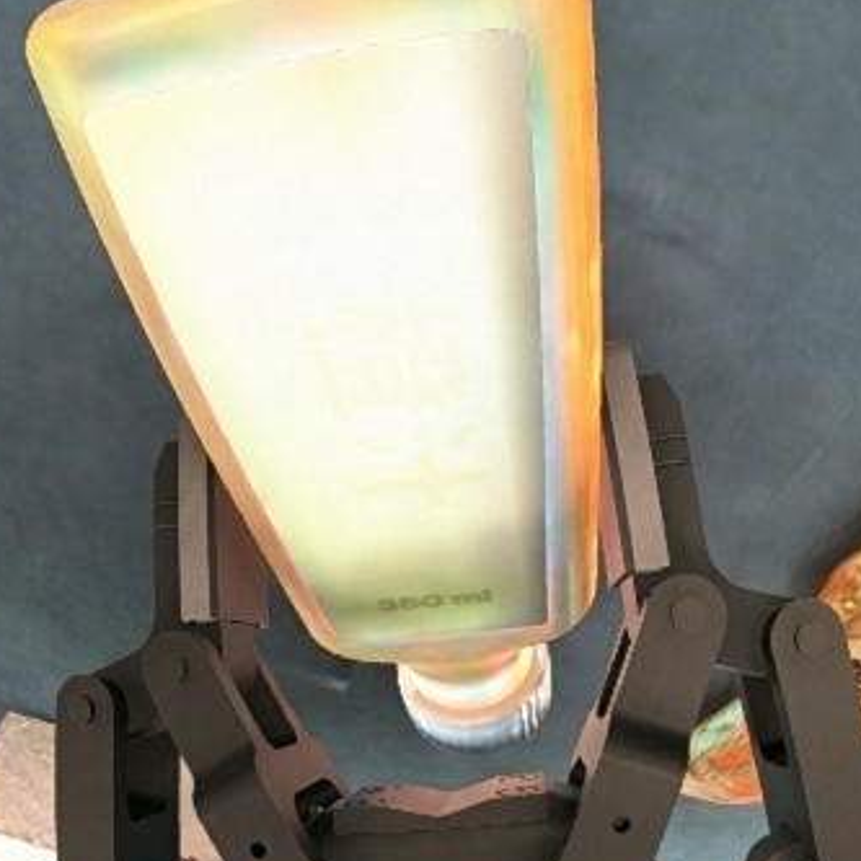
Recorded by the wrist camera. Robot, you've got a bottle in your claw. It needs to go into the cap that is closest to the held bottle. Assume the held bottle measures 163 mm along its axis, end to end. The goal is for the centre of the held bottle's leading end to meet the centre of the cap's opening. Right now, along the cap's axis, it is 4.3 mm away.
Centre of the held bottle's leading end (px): [468, 651]
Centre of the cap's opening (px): [472, 661]
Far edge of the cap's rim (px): [462, 611]
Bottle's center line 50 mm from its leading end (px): [439, 538]
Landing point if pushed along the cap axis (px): [470, 661]
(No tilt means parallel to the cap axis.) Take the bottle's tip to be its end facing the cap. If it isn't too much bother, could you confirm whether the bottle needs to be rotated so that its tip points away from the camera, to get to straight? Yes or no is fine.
No
